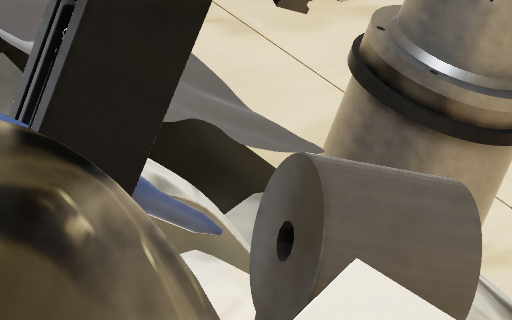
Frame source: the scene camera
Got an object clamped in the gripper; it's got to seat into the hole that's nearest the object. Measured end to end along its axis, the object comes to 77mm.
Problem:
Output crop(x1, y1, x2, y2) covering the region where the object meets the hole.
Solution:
crop(60, 40, 340, 320)
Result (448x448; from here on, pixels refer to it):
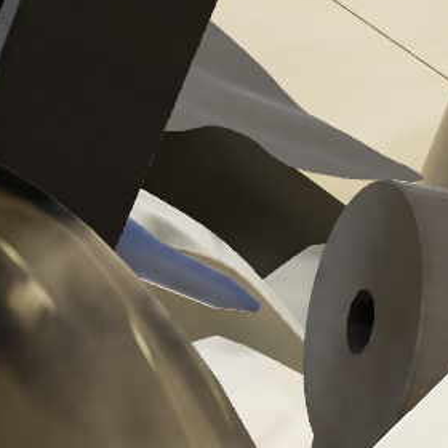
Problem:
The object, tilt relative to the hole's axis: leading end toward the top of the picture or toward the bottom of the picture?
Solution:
down
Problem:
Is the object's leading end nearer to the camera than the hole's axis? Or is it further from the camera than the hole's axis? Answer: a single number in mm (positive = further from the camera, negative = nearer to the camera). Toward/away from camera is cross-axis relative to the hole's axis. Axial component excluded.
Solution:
-7
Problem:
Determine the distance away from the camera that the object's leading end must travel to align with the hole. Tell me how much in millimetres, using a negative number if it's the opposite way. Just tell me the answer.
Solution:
7
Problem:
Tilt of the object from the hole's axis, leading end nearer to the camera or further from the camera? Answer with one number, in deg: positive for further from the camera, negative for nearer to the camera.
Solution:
7.1
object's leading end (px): (256, 307)
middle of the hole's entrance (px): (360, 321)
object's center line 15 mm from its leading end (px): (182, 274)
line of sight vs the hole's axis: 66.9°
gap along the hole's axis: 22 mm
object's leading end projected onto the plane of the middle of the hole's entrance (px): (375, 326)
